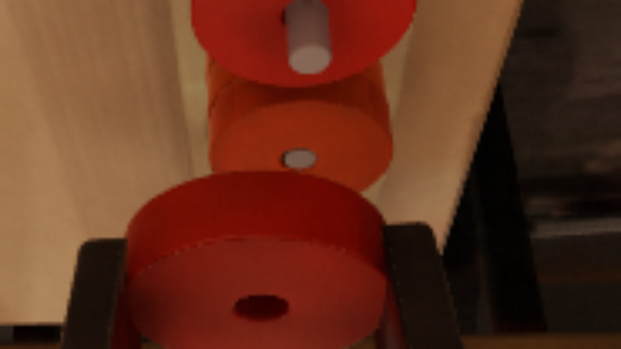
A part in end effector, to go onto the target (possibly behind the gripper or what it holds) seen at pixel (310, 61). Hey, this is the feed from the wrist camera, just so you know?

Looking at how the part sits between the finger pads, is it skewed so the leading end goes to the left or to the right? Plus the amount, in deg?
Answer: 0°
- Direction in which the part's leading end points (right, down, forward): [0.03, -0.86, 0.51]
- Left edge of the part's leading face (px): (125, 250)
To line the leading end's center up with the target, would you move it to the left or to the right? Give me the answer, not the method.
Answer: Right
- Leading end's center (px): (254, 244)
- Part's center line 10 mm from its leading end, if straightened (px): (255, 307)
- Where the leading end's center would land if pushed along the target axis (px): (251, 62)
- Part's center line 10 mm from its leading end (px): (256, 307)
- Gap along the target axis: 3.4 cm
